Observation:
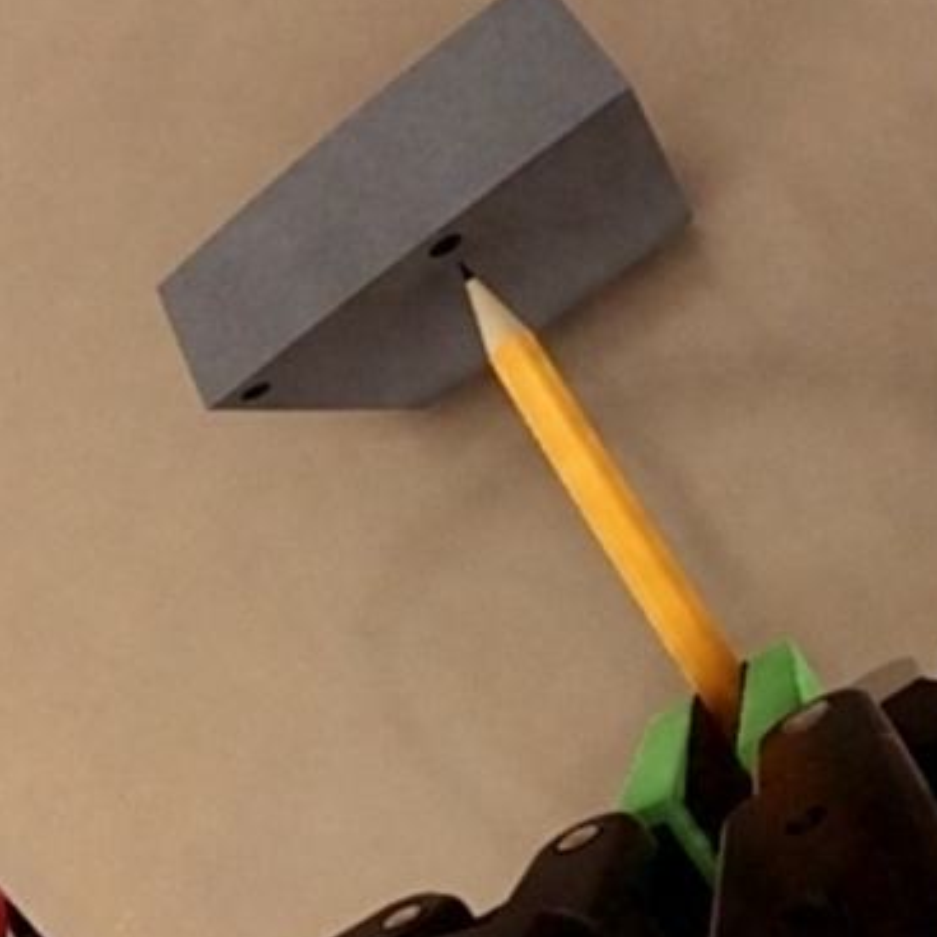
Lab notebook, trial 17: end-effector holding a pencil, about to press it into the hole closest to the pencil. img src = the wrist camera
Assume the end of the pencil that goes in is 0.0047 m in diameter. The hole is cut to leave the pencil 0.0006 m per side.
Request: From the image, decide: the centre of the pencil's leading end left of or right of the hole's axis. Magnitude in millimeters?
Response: 0.5 mm right
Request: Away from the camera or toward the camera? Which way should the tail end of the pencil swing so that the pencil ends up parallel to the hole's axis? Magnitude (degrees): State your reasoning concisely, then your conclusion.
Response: If it were straight, the pencil would be seen about 69° from end-on
It's seen about 69° from end-on
Its tail end leans 69 - 69 = 0°
So: 0°
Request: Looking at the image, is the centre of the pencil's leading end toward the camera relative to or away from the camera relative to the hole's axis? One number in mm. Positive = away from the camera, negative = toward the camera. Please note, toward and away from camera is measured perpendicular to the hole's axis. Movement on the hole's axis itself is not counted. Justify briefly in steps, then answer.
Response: Leading end at (459, 260), hole at (445, 245)
Gap along the axis ≈ 1.9 mm
Pushed straight in, it lands at (453, 251)
Its miss has a component of 8.4 px away from the camera
Scale that way ≈ 2.44 px/mm
Offset = 8.4 / 2.44 = 3.4 mm
So: +3.4
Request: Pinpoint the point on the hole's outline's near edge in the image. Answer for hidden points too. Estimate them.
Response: (441, 239)
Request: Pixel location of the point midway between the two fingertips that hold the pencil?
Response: (755, 734)
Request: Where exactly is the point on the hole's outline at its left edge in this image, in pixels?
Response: (429, 255)
